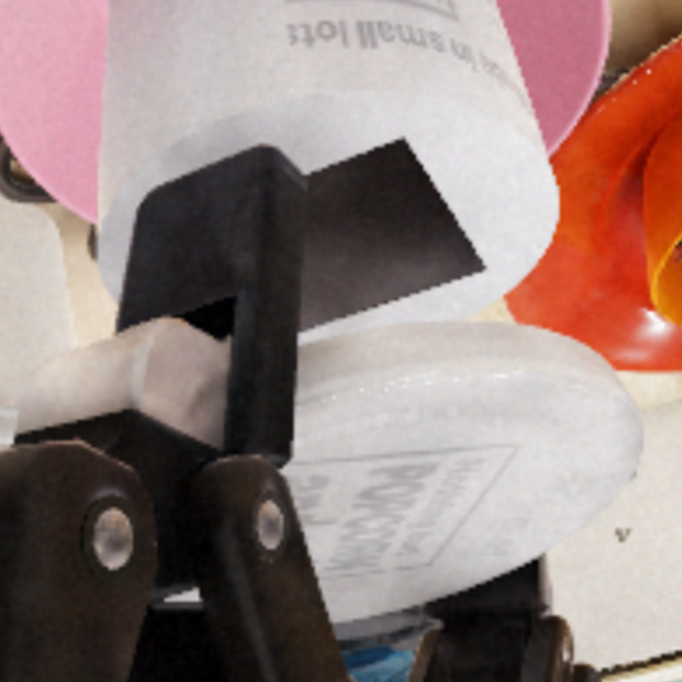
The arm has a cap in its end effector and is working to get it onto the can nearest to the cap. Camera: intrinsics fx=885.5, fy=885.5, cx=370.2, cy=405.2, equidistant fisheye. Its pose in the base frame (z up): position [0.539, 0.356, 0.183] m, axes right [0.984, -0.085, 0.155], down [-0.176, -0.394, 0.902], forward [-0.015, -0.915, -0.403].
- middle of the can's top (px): (331, 255)
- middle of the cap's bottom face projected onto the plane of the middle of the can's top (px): (328, 260)
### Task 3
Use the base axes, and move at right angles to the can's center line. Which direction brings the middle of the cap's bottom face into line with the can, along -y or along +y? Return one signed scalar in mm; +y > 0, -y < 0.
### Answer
+1.2
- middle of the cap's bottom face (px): (365, 486)
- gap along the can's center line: 38.5 mm
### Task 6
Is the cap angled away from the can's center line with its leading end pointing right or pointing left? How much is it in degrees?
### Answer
4° left
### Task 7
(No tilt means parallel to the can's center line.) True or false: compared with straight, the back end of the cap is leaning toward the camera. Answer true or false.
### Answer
true
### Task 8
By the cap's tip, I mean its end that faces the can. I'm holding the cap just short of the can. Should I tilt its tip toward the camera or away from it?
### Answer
Toward the camera.
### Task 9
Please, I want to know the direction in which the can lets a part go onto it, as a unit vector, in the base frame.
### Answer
[0.00, 0.00, -1.00]
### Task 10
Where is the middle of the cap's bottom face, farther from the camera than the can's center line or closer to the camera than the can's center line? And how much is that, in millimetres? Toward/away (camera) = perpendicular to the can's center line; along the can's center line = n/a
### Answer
1.2 mm farther
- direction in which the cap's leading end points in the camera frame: [-0.22, -0.84, 0.50]
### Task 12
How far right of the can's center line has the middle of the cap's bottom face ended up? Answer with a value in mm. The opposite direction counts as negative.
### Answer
-0.6
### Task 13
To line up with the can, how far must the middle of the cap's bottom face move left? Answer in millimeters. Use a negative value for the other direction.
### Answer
-0.6
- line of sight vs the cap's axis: 65°
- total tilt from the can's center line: 8°
